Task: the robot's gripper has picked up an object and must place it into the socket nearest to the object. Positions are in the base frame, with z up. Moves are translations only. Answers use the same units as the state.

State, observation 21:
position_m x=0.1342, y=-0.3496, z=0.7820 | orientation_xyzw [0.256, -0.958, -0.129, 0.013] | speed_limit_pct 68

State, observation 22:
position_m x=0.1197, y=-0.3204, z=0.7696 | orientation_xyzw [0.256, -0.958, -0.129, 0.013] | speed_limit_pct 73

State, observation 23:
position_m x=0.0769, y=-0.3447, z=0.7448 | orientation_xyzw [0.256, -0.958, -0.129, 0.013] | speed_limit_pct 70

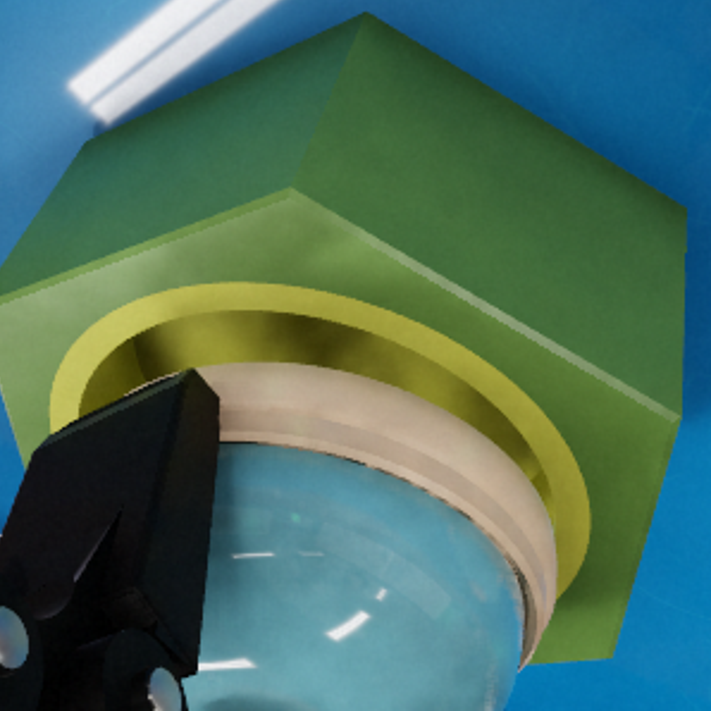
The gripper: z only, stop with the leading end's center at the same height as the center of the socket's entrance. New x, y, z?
x=0.0769, y=-0.3447, z=0.7366
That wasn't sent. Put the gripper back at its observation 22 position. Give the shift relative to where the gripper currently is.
x=0.0428, y=0.0243, z=0.0248
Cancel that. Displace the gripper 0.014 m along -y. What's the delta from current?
x=0.0000, y=-0.0140, z=0.0000
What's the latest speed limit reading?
70%
